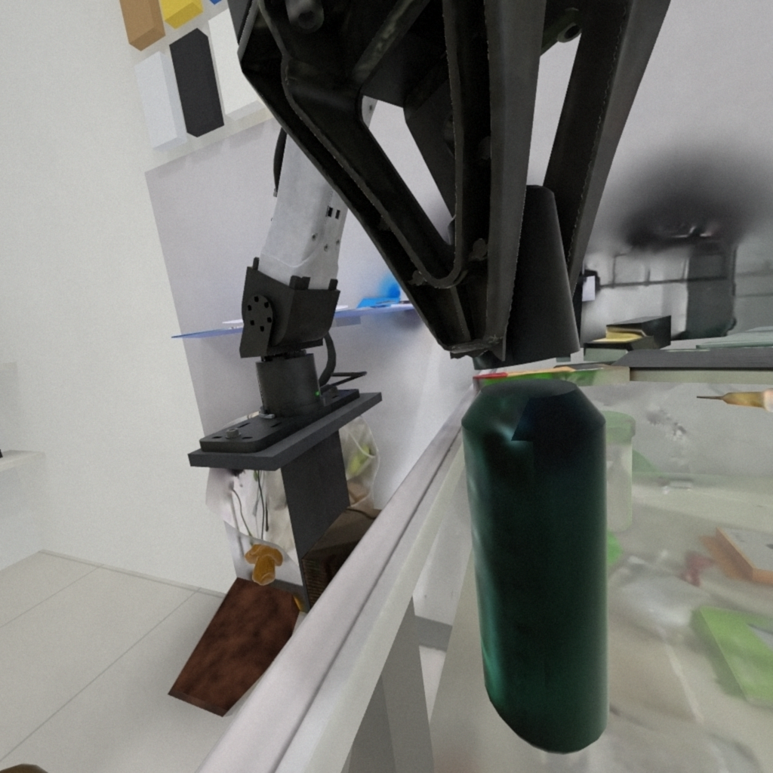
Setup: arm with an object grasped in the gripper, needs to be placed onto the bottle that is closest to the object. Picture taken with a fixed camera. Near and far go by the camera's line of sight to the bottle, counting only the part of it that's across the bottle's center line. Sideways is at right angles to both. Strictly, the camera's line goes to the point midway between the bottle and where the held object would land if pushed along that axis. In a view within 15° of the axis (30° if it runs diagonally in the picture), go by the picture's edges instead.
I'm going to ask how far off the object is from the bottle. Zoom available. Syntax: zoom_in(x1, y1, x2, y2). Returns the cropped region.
zoom_in(460, 250, 630, 420)
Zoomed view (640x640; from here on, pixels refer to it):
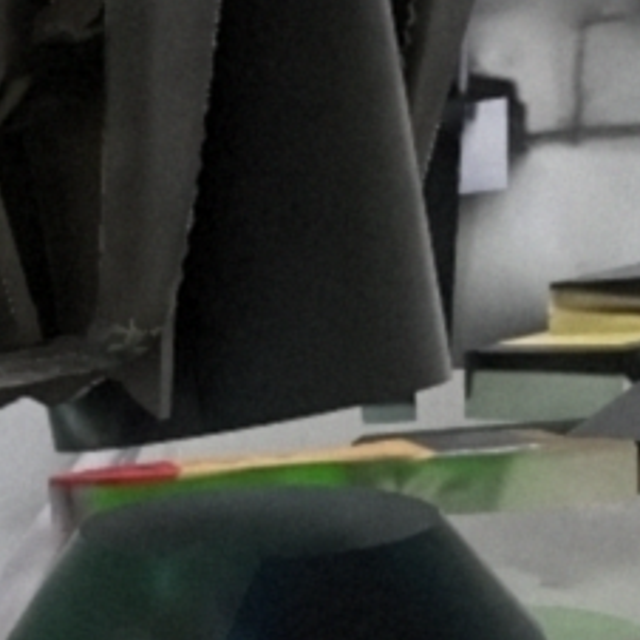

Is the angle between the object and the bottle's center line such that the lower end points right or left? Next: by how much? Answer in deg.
right, 7°

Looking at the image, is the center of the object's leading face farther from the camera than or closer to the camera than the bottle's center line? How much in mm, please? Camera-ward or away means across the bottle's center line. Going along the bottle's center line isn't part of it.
farther, 1 mm

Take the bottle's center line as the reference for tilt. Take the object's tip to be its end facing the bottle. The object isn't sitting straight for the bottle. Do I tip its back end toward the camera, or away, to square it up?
Toward

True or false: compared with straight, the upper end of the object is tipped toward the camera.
False
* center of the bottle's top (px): (251, 518)
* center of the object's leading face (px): (242, 415)
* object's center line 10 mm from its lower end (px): (210, 238)
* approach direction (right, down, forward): [0.12, 0.98, 0.18]
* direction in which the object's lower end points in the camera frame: [0.21, 0.98, 0.07]
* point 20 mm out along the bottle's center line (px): (231, 154)
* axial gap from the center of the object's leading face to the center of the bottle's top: 6 mm
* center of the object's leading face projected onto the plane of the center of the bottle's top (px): (248, 515)
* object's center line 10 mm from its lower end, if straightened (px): (233, 234)
